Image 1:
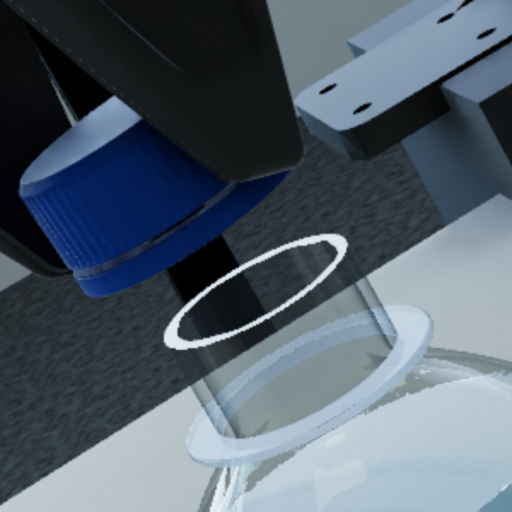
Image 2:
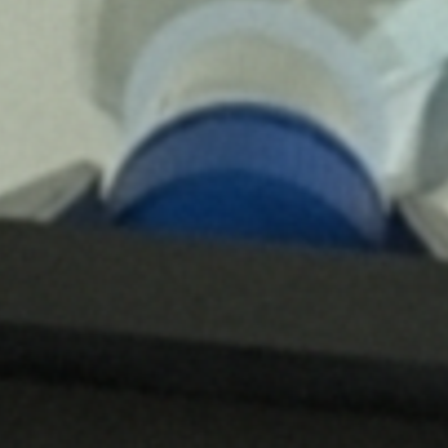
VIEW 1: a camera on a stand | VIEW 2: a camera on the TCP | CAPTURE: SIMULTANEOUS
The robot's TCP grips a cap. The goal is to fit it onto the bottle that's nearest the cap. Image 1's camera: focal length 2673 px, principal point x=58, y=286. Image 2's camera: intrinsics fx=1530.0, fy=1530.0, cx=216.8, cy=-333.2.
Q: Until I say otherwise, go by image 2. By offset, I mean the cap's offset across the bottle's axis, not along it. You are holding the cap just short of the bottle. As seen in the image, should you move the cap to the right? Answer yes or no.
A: No
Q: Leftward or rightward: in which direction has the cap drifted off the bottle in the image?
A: Rightward
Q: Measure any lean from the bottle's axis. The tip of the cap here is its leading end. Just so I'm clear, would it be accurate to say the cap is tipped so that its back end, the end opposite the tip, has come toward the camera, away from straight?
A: Yes
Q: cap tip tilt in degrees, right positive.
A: -5
